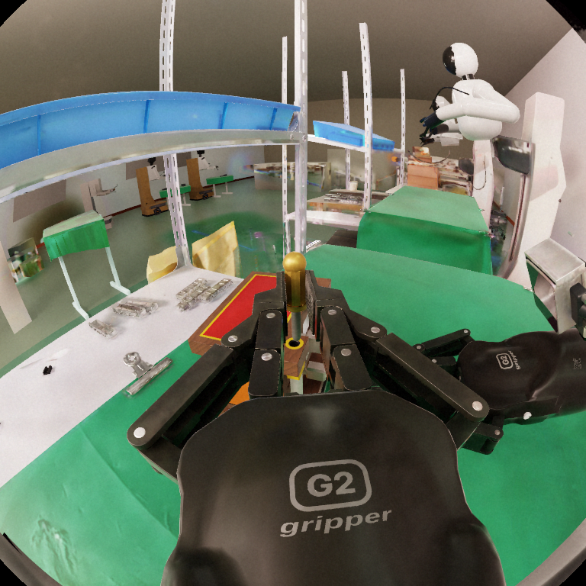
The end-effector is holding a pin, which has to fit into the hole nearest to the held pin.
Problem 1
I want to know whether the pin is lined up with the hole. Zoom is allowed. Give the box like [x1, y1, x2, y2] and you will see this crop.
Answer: [260, 290, 360, 390]
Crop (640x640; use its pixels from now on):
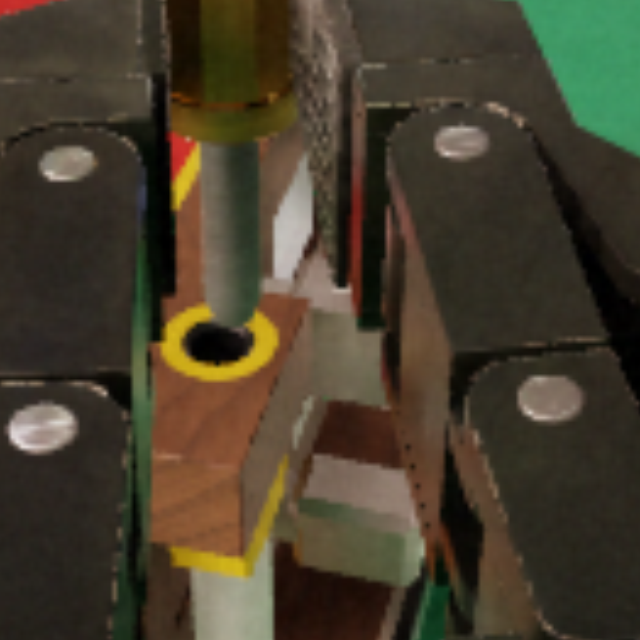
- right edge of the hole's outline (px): (251, 339)
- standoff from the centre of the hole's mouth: 8.6 mm
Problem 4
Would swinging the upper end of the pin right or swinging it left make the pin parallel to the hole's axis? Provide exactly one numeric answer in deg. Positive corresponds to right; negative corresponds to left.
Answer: -1
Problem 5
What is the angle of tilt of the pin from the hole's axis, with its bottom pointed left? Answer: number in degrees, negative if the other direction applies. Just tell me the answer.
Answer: 1
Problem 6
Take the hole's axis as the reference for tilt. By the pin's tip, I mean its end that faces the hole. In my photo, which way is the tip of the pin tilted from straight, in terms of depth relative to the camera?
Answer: Toward the camera
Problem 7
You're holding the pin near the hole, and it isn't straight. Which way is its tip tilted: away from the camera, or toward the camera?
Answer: toward
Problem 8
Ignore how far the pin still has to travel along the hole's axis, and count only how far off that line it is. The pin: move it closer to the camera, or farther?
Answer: Farther
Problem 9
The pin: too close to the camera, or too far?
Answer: Too close
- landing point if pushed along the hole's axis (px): (235, 380)
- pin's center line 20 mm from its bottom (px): (228, 149)
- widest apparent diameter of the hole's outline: 65 px
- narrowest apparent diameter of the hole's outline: 42 px
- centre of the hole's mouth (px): (218, 340)
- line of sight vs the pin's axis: 57°
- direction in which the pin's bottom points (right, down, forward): [0.03, 0.92, 0.39]
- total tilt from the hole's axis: 7°
